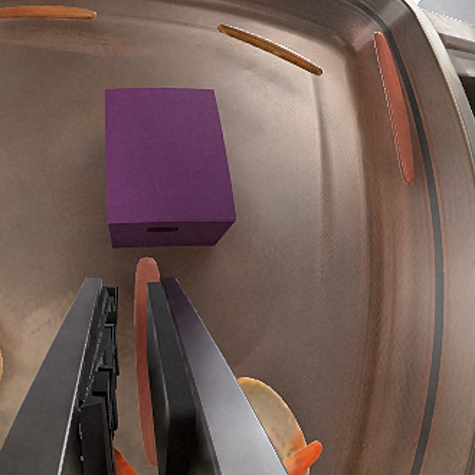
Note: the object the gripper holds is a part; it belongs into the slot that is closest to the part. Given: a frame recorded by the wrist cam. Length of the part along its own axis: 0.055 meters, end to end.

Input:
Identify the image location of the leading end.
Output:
(146, 257)

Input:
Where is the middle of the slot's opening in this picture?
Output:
(162, 229)

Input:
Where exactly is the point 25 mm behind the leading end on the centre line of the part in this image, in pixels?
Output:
(152, 354)

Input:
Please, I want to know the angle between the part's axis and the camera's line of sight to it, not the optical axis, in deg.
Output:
77

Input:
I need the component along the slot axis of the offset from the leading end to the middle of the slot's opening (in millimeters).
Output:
7.9

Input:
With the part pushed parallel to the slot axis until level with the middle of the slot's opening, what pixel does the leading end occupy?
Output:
(145, 228)

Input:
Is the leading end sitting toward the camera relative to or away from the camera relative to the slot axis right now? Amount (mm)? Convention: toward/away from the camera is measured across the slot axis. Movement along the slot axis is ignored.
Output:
1.3 mm toward

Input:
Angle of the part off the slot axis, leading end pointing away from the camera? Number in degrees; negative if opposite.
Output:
-1
